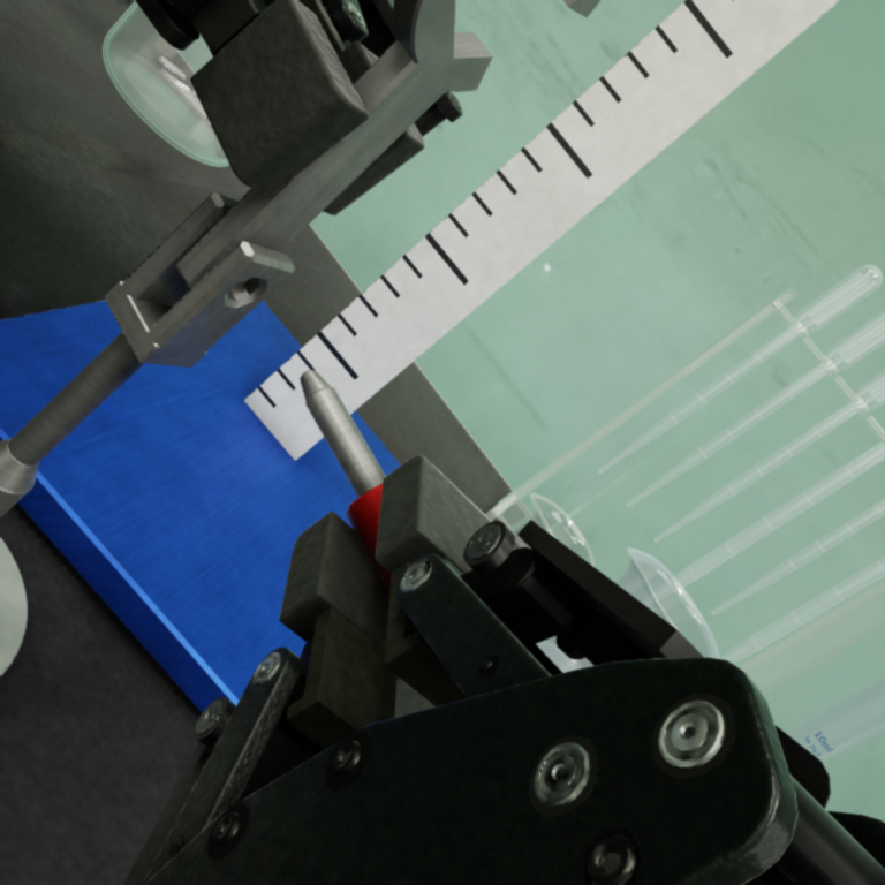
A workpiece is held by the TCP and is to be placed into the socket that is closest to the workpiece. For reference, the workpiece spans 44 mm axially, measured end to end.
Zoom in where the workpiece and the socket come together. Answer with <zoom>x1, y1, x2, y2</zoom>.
<zoom>90, 190, 450, 550</zoom>
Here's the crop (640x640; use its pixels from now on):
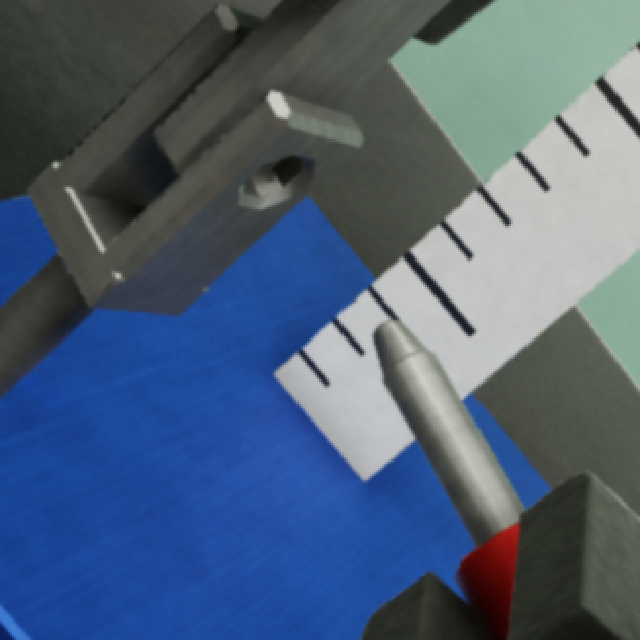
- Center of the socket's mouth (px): [276, 181]
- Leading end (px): [385, 326]
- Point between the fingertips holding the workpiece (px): [551, 600]
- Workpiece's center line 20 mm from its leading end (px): [498, 524]
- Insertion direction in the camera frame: [-0.51, -0.83, 0.23]
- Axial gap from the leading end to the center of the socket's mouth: 15.2 mm
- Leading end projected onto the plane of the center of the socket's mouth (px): [302, 186]
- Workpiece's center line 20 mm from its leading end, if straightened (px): [500, 522]
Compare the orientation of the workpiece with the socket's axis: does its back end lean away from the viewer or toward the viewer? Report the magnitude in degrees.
0 degrees
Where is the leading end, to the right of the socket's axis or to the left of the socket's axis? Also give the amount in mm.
Right, 1.7 mm
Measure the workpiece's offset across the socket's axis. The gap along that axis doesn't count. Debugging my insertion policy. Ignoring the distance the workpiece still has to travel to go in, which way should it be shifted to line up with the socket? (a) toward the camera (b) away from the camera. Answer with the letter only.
a
